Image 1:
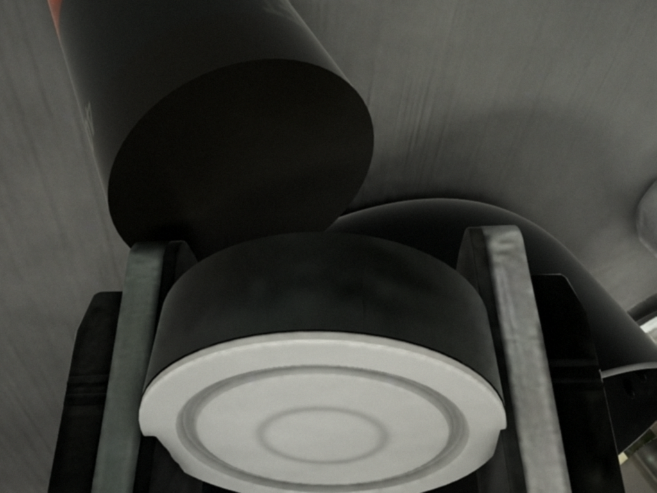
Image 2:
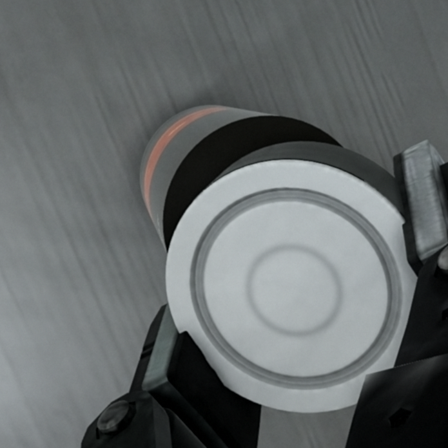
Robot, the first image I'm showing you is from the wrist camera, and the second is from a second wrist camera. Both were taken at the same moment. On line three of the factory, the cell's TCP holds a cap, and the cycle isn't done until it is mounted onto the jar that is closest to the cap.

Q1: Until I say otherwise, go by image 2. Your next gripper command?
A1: Swing the cap's rear end 23° right and 9° up in the image, pivoting on its leading end. Move the cap 1 mm left and 3 mm up in the image. Then push it straight on.
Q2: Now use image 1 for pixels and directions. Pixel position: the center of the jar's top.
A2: (251, 182)
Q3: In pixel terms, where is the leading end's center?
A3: (324, 341)
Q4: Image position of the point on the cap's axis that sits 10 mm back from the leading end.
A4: (322, 415)
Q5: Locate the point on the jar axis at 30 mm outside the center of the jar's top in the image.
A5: (336, 346)
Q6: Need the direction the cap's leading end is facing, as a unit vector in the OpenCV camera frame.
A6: [0.02, -0.75, 0.66]
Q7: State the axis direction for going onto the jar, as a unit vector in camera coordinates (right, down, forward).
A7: [-0.41, -0.71, 0.58]
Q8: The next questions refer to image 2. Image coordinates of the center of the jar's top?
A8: (269, 221)
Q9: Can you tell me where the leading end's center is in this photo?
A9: (308, 263)
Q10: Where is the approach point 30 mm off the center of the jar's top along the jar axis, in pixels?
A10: (305, 248)
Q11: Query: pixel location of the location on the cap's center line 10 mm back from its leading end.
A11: (297, 284)
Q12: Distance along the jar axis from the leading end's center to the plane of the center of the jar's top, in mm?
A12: 27 mm
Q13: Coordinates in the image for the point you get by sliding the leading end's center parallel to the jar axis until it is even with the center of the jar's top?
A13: (275, 236)
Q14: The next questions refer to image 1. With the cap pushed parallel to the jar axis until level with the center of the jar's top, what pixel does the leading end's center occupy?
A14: (251, 198)
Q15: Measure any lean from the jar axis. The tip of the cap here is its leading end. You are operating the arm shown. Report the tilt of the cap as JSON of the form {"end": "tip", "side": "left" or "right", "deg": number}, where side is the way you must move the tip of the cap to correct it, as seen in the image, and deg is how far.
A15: {"end": "tip", "side": "left", "deg": 24}
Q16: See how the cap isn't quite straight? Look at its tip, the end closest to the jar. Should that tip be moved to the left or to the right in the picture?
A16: Left
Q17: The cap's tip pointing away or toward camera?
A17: away
